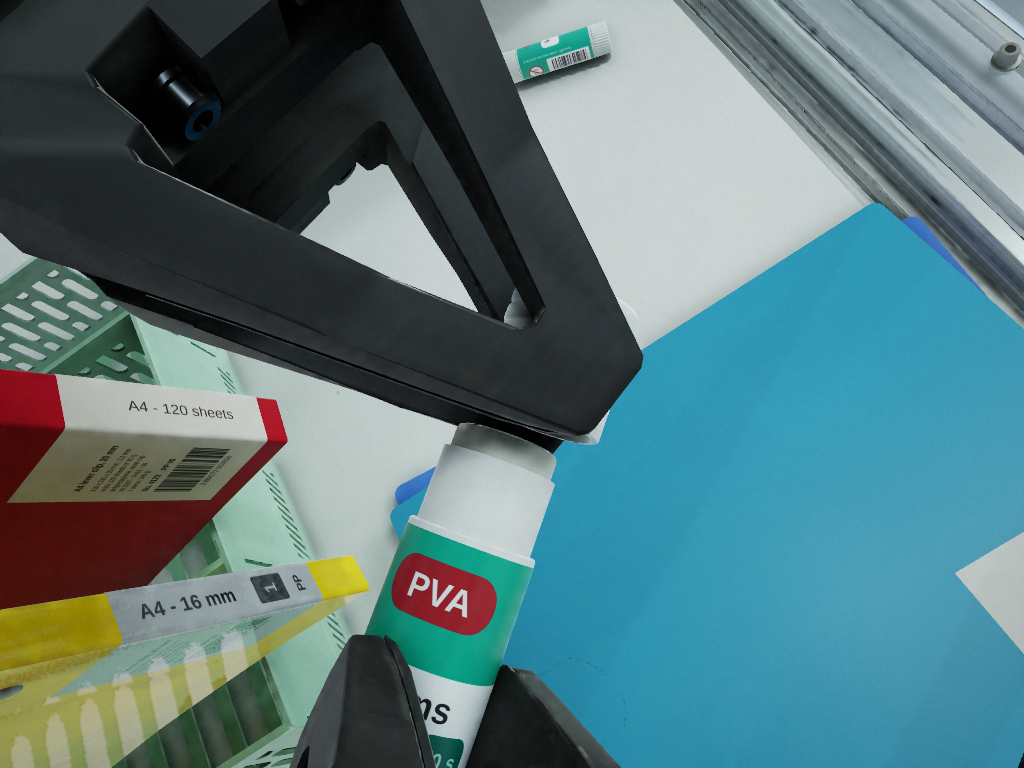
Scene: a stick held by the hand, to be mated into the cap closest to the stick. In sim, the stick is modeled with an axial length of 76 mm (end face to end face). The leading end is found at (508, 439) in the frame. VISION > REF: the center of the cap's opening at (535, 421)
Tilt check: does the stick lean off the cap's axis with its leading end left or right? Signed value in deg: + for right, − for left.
0

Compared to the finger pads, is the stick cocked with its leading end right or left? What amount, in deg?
0°

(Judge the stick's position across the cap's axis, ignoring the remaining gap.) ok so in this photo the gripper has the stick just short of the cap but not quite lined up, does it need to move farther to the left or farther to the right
farther to the right
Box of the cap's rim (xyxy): [479, 398, 591, 442]
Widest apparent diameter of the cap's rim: 120 px
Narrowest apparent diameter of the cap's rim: 18 px
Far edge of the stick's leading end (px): (507, 445)
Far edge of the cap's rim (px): (531, 429)
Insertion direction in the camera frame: [0.34, -0.92, 0.18]
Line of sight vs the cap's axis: 81°
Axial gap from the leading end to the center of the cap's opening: 3.9 mm
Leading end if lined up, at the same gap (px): (526, 445)
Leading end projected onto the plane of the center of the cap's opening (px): (517, 415)
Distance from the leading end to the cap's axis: 2.8 mm
